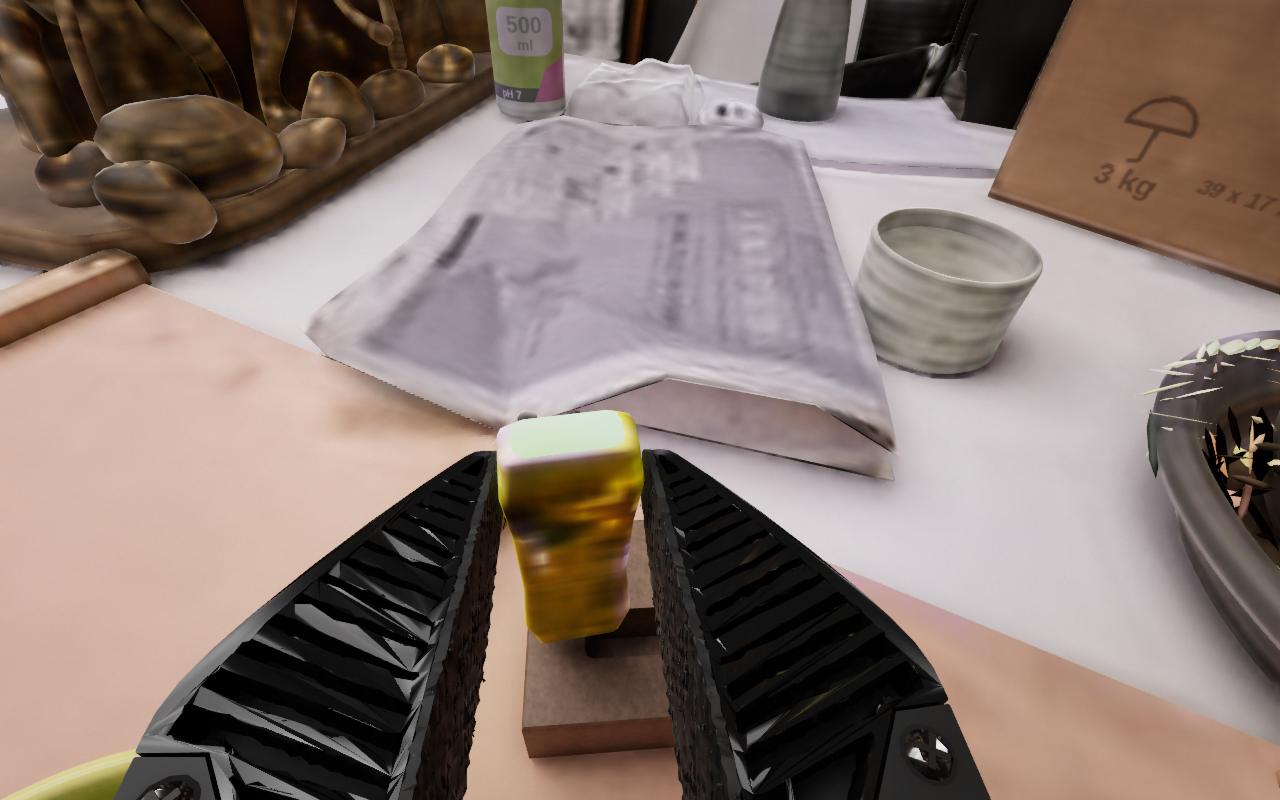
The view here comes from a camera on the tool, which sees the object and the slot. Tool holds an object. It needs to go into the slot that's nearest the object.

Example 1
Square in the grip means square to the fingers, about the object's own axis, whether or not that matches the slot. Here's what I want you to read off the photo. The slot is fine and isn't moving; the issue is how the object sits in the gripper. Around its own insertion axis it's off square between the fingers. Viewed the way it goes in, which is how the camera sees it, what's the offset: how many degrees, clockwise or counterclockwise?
7 degrees counterclockwise
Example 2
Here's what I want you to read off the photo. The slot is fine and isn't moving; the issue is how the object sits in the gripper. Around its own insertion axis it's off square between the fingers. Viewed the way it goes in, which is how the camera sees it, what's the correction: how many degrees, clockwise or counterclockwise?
7 degrees clockwise
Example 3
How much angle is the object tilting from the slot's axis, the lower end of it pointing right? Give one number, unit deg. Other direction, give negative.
-1
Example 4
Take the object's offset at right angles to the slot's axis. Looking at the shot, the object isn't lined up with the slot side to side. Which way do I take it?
Right
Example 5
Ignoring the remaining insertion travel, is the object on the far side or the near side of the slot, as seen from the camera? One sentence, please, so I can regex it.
It is on the near side.
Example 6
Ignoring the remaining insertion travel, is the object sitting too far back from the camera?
No.
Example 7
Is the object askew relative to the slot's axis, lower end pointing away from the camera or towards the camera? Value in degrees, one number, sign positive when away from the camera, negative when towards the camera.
10
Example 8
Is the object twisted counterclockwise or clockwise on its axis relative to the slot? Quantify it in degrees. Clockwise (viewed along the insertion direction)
counterclockwise, 7 deg
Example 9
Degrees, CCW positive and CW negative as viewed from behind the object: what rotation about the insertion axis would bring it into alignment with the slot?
-7°
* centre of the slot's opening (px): (638, 631)
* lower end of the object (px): (578, 622)
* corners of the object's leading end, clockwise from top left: (536, 613), (614, 600), (620, 631), (539, 646)
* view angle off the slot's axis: 25 deg
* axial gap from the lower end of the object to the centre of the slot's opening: 8 mm
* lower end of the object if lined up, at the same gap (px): (639, 618)
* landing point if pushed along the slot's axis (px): (578, 635)
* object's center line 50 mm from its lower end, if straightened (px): (572, 516)
